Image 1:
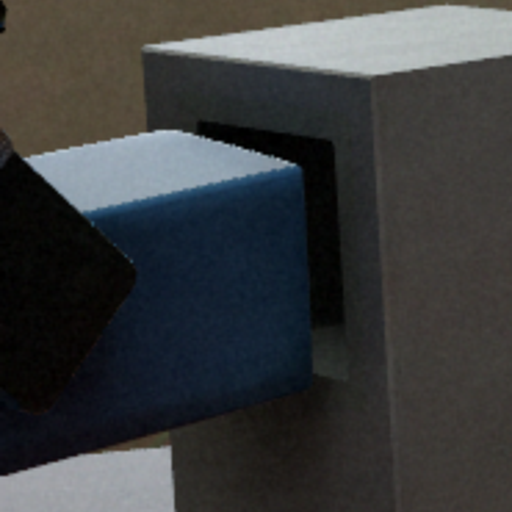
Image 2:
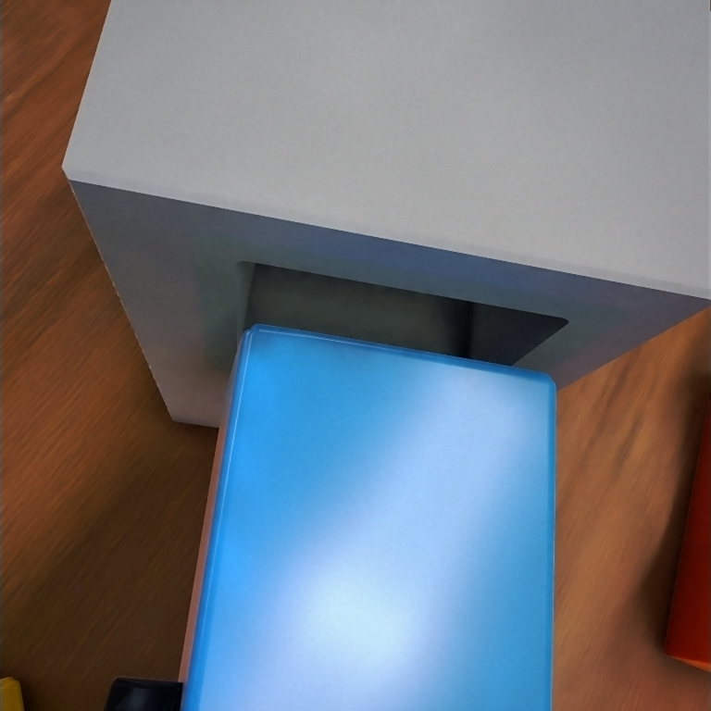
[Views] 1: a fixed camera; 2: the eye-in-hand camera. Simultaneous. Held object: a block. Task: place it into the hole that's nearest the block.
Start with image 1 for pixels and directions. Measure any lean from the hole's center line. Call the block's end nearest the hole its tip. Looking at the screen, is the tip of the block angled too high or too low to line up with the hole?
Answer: Too high
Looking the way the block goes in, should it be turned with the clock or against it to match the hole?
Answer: Against it
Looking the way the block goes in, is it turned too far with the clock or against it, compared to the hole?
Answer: With it
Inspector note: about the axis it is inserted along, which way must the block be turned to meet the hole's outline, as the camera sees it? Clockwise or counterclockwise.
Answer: counterclockwise
